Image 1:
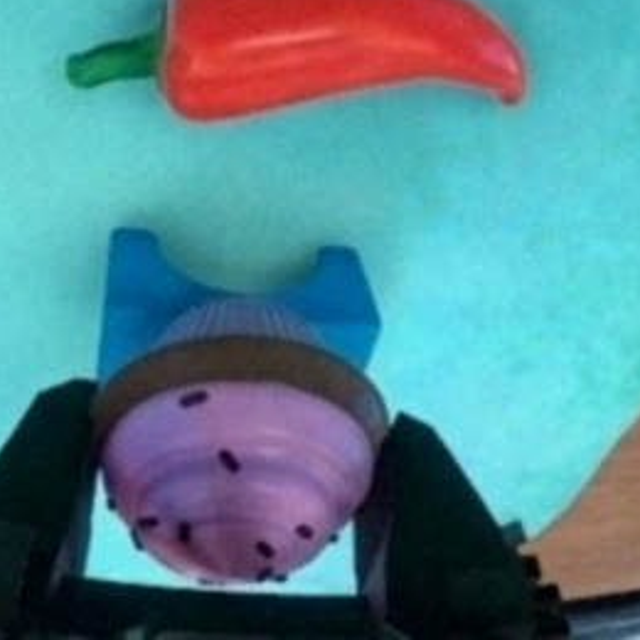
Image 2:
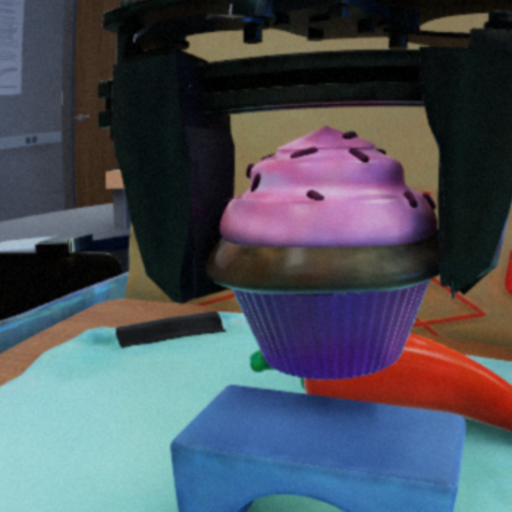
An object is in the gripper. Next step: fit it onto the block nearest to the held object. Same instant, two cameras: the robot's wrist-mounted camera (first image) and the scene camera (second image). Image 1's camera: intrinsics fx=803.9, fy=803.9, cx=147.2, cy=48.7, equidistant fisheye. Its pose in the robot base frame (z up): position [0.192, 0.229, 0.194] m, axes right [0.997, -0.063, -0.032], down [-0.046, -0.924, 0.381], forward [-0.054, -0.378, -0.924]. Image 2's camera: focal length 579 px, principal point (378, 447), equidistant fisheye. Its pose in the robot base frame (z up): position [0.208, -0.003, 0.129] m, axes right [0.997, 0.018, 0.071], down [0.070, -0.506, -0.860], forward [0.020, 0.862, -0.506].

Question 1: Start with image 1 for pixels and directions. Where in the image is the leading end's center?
(240, 352)
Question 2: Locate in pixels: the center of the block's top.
(238, 370)
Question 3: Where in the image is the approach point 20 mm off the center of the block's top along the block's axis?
(243, 440)
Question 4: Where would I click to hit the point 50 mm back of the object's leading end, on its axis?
(232, 574)
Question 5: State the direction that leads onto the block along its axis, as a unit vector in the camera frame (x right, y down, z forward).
[0.03, -0.38, 0.92]
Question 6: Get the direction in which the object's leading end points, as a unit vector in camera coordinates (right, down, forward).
[0.11, -0.38, 0.92]
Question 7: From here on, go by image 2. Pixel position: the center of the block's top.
(325, 423)
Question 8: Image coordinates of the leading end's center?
(333, 355)
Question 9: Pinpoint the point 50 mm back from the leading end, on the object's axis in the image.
(326, 128)
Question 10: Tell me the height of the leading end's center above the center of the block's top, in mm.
9.7 mm
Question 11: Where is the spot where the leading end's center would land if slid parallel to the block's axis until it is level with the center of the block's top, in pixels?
(331, 394)
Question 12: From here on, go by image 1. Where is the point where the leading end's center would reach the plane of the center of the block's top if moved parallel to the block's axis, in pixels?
(237, 320)
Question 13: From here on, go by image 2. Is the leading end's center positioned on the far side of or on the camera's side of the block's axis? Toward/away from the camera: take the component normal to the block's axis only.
far side
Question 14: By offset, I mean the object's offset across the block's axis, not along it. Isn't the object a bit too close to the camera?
No
